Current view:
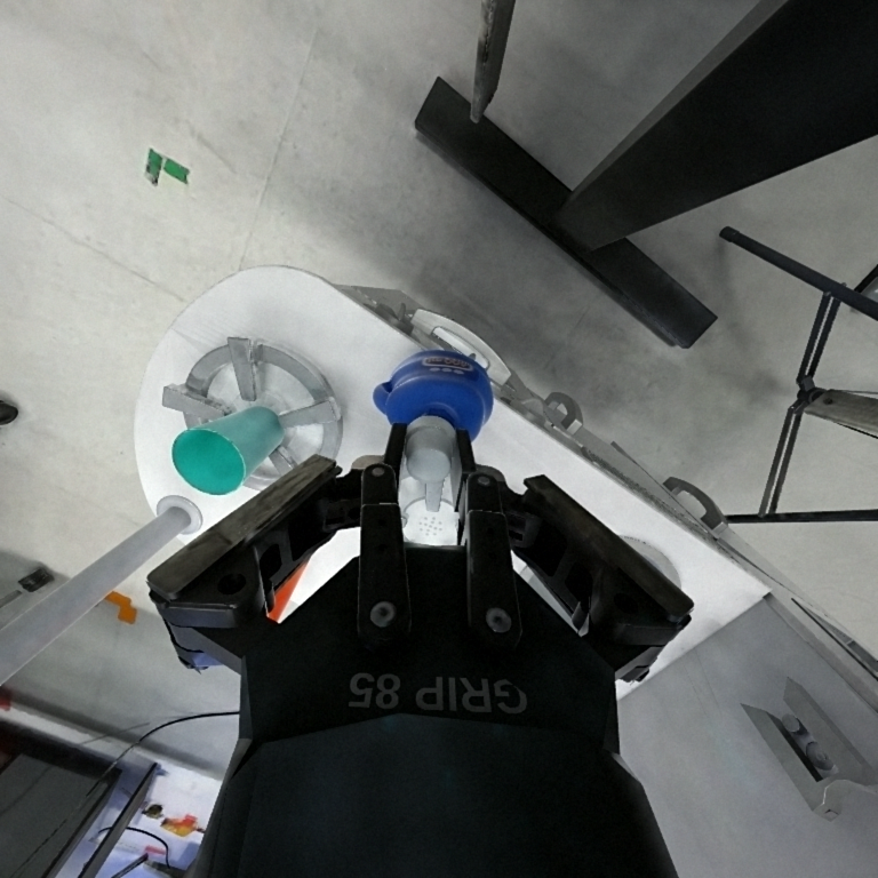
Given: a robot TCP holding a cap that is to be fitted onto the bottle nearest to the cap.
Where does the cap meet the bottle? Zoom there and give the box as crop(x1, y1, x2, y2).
crop(370, 370, 490, 490)
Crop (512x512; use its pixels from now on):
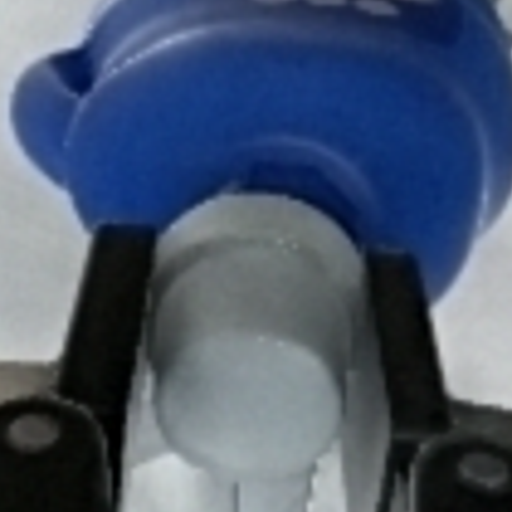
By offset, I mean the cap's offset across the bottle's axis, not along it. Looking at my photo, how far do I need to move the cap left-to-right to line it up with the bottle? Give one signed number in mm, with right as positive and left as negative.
+1.8 mm
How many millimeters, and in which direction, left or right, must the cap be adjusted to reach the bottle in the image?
1.8 mm, right
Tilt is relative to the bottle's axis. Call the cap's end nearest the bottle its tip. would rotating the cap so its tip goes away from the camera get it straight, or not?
yes
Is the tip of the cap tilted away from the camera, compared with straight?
No
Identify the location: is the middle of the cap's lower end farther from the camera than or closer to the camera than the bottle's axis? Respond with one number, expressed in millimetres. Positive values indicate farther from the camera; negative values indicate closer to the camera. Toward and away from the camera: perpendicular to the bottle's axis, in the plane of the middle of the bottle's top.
+0.7
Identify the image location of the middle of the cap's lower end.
(255, 288)
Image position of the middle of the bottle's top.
(277, 258)
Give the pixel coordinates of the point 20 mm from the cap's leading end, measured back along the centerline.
(248, 392)
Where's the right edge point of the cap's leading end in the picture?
(364, 306)
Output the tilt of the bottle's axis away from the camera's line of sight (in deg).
21°
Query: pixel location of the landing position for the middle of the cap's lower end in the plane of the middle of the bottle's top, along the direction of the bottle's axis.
(262, 260)
